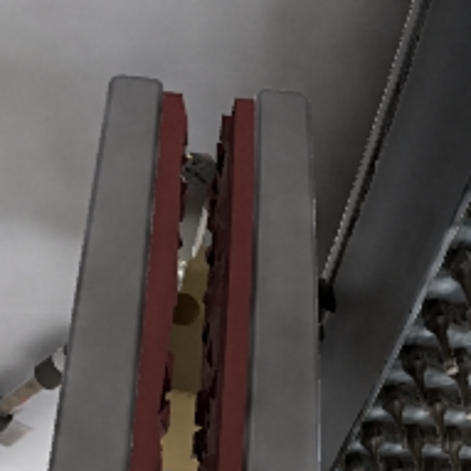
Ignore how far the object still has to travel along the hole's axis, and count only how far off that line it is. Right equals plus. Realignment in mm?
2.4 mm

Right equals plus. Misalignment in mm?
-2.4 mm

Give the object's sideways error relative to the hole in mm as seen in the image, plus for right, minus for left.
-2.4 mm

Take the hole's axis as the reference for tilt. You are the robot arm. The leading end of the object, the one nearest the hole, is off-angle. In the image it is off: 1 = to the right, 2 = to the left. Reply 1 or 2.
1

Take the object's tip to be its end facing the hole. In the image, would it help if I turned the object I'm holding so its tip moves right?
No

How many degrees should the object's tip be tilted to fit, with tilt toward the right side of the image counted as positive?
-3.1°
